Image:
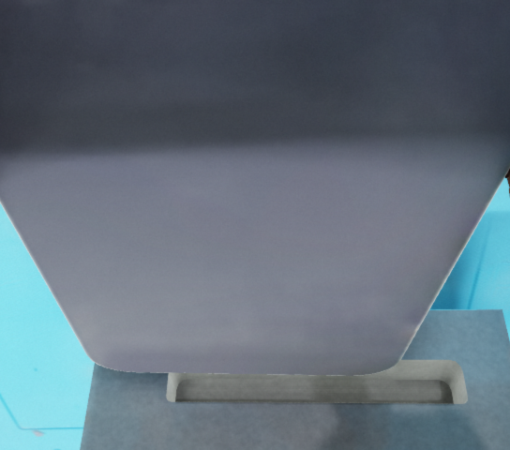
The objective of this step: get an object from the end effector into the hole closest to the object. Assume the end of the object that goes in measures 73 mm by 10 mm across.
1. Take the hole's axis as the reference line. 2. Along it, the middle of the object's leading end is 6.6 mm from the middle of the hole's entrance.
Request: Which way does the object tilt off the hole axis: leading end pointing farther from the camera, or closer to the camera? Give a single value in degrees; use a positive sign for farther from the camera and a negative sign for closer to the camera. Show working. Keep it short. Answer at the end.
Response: Leading end at (243, 357)
50 mm back along its center line: (242, 255)
If it were straight, that would be at (227, 247)
The difference has a component of 8.4 px closer to the camera
At about 4.6 px/mm, that's 8.4 / 4.6 = 1.8 mm
Its back end leans asin(1.8 / 50) = 2° that way, so its leading end points farther from the camera
Answer: 2
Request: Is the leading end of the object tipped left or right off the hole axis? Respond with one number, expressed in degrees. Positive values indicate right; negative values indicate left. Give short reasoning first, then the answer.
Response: Leading end at (243, 357)
50 mm back along its center line: (242, 255)
If it were straight, that would be at (227, 247)
The difference has a component of 15.1 px right
At about 5.46 px/mm, that's 15.1 / 5.46 = 2.8 mm
Its back end leans asin(2.8 / 50) = 3° that way, so its leading end points left
Answer: -3
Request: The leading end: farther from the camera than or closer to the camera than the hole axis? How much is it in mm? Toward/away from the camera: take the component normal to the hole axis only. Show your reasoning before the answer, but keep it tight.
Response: Leading end at (243, 357), hole at (313, 380)
Gap along the axis ≈ 6.6 mm
Pushed straight in, it lands at (245, 367)
Its miss has a component of 14.8 px farther from the camera
Scale that way ≈ 3.75 px/mm
Offset = 14.8 / 3.75 = 3.9 mm
Answer: farther, 3.9 mm
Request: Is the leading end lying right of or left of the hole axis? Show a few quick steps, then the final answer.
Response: Leading end at (243, 357), hole at (313, 380)
Gap along the axis ≈ 6.6 mm
Pushed straight in, it lands at (245, 367)
Its miss has a component of 67.9 px left
Scale that way ≈ 3.94 px/mm
Offset = 67.9 / 3.94 = 17.2 mm
Answer: left
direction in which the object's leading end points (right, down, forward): [0.02, 0.55, 0.84]
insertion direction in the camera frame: [0.07, 0.58, 0.81]
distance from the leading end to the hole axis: 17.7 mm
